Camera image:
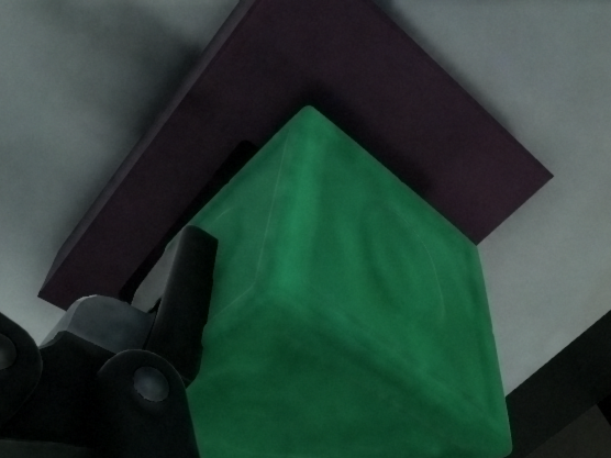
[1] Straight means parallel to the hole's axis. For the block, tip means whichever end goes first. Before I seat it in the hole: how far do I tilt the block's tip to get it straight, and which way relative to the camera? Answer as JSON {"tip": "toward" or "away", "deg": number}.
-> {"tip": "away", "deg": 8}
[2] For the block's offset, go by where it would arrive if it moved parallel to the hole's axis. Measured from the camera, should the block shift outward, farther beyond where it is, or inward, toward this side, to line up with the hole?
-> Outward
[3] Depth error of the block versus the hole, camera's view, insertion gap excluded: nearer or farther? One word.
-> nearer
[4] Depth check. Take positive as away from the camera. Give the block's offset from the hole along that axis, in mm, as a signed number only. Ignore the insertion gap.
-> -16
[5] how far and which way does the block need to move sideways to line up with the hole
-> 15 mm left
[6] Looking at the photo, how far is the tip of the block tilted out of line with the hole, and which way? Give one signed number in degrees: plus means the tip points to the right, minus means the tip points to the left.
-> 12°
